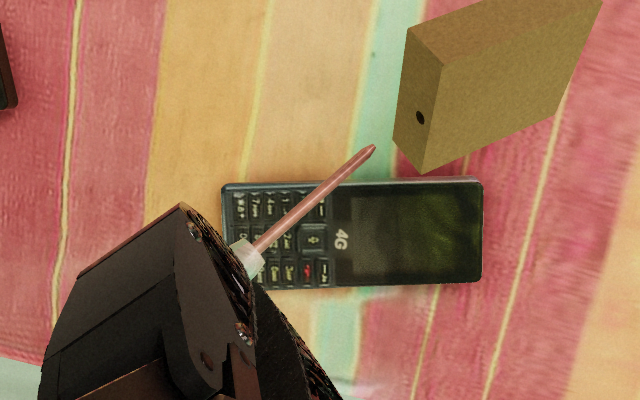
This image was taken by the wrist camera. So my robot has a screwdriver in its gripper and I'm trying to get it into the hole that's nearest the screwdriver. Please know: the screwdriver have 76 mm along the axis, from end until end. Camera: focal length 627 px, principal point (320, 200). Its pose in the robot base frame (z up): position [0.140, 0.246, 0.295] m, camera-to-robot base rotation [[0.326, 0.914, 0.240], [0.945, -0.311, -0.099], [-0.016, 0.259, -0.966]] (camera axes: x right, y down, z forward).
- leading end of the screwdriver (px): (373, 146)
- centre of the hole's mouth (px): (420, 117)
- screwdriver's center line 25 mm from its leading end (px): (317, 194)
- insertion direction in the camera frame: [0.88, -0.39, 0.28]
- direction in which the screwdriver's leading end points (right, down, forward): [0.72, -0.63, 0.28]
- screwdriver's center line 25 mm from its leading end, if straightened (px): (305, 175)
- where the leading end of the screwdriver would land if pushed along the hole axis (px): (426, 123)
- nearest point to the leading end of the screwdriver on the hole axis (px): (368, 139)
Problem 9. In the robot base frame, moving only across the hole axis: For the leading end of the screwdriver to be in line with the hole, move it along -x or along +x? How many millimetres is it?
2.1 mm -x
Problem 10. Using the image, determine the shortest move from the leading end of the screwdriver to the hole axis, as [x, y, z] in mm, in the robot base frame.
[-2.1, -1.1, -2.6]
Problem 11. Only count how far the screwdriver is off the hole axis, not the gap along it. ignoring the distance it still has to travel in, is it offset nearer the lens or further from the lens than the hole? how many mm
nearer the lens, 2.4 mm
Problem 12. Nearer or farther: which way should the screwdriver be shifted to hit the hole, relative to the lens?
Farther
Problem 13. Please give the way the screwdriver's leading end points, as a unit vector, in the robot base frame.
[-0.28, 0.85, -0.44]
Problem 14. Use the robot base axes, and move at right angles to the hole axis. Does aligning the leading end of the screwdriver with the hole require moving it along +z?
no
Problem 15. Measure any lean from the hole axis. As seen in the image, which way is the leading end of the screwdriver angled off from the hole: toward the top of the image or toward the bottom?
top
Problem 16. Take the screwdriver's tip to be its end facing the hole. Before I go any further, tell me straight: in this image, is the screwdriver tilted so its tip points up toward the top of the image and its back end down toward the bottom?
Yes
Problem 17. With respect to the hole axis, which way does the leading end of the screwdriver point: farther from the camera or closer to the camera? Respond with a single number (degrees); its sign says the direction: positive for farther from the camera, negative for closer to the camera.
2
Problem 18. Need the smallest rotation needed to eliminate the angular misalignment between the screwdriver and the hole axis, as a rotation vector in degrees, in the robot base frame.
[5, -6, -15]
